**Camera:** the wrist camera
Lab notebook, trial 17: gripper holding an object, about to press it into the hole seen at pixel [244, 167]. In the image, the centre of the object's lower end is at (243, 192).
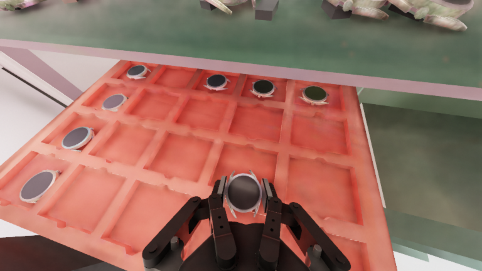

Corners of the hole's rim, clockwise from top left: (223, 138), (279, 149), (272, 205), (205, 188)
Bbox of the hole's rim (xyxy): [205, 138, 279, 205]
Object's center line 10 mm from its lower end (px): (243, 191)
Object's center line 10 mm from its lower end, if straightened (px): (243, 191)
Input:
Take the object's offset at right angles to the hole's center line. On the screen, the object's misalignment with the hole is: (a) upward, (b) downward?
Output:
(b) downward
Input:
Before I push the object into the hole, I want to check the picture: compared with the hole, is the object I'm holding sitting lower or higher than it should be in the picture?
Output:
lower
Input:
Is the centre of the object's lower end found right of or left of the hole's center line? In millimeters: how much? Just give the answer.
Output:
Left, 2.3 mm
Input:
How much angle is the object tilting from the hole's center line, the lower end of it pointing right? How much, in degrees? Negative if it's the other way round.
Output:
-5.6
